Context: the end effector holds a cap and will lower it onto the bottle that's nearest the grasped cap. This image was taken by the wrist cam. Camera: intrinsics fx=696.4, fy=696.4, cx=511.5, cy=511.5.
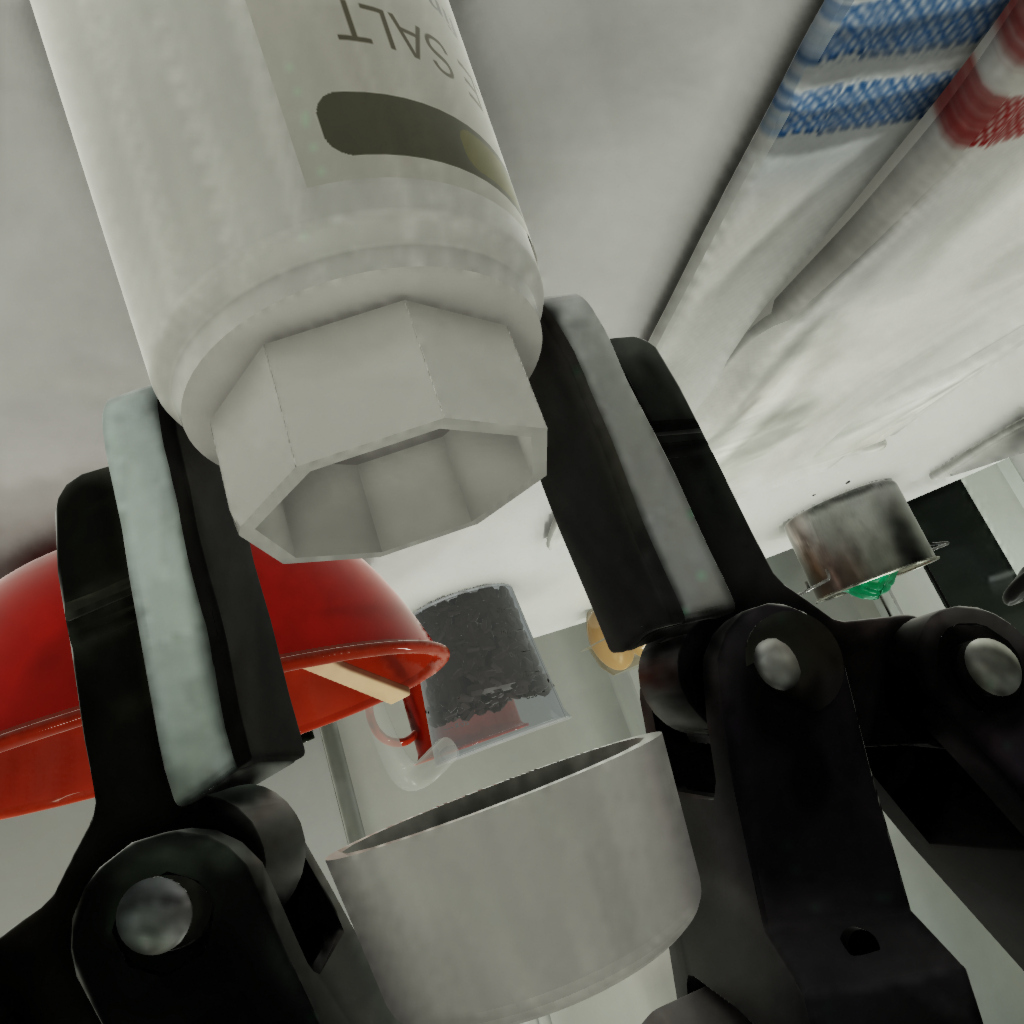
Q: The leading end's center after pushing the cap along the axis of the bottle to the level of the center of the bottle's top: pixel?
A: (420, 544)
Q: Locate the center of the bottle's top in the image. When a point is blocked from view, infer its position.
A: (406, 501)
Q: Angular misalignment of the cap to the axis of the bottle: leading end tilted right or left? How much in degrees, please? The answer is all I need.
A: 0 degrees
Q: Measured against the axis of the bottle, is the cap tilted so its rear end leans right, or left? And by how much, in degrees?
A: 0 degrees
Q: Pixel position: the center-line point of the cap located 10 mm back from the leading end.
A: (533, 903)
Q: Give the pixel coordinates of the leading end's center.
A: (497, 791)
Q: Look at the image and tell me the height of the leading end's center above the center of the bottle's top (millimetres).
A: 25.7 mm
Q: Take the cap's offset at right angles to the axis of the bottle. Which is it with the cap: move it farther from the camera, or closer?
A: Move it closer to the camera, 13.6 mm.
